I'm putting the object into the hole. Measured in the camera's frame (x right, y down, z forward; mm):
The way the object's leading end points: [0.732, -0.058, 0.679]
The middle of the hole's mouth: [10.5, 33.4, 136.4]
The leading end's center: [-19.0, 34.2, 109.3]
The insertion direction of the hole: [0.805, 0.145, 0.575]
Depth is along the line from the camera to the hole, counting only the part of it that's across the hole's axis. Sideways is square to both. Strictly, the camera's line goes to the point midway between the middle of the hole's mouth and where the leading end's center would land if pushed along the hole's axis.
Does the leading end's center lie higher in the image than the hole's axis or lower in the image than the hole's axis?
lower

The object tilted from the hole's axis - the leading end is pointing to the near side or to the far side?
far side

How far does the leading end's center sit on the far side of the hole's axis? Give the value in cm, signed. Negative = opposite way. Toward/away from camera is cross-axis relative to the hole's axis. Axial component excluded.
-0.3

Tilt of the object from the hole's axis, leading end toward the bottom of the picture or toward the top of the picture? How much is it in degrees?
up, 13°
